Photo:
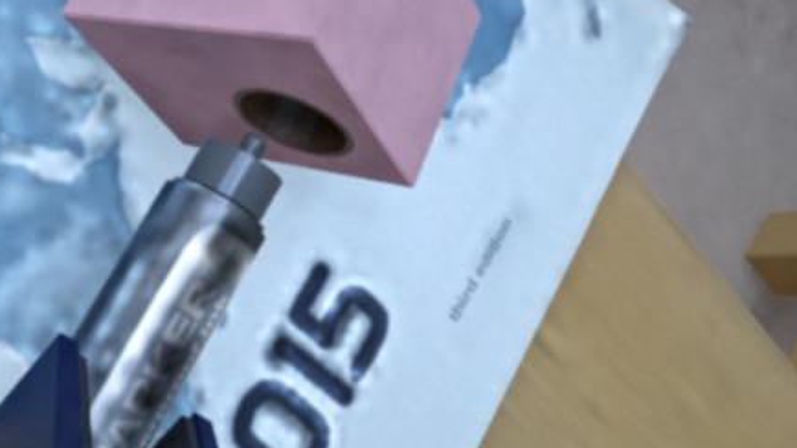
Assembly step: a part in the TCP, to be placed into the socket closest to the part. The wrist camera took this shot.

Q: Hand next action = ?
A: Tilt the part's tail end 6° right and 8° to the near side, pivoting on its leading end. Move the part 5 mm right and 9 mm to the far side. Then push it straight in.
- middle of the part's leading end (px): [259, 133]
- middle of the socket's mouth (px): [292, 123]
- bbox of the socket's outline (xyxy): [239, 92, 346, 153]
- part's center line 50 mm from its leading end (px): [117, 379]
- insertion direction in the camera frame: [0.42, -0.85, 0.31]
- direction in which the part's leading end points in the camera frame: [0.51, -0.84, 0.17]
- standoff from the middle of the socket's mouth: 8 mm
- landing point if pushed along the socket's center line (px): [276, 96]
